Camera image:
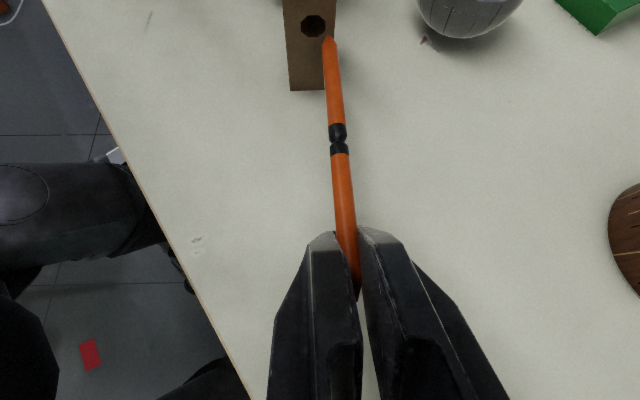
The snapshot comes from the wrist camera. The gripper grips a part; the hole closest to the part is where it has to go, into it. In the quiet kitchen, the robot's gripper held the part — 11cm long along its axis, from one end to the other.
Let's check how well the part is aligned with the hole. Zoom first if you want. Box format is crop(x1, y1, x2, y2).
crop(270, 0, 370, 100)
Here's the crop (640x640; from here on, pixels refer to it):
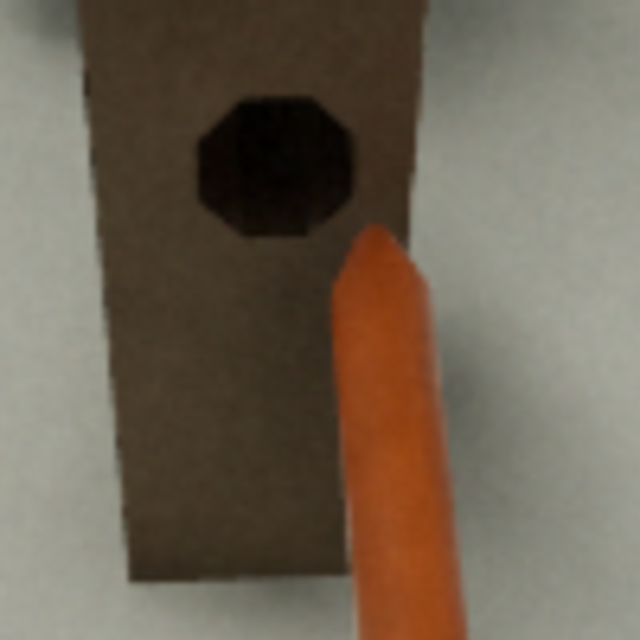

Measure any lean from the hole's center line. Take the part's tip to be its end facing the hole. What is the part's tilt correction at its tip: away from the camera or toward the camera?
The tip needs 4° toward the camera.

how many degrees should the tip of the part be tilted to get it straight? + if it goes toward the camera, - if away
+4°

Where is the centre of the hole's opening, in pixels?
[276, 170]

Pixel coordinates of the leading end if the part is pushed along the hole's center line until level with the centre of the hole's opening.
[371, 212]

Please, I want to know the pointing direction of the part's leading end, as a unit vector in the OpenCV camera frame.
[-0.05, -0.90, 0.43]

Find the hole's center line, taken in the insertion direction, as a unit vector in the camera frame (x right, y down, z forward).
[-0.07, -0.93, 0.36]

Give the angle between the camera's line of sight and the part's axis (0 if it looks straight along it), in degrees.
38

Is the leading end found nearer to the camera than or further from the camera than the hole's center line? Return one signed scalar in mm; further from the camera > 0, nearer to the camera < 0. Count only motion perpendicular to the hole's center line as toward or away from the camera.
4.2

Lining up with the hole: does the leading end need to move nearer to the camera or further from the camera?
nearer

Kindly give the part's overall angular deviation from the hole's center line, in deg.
4
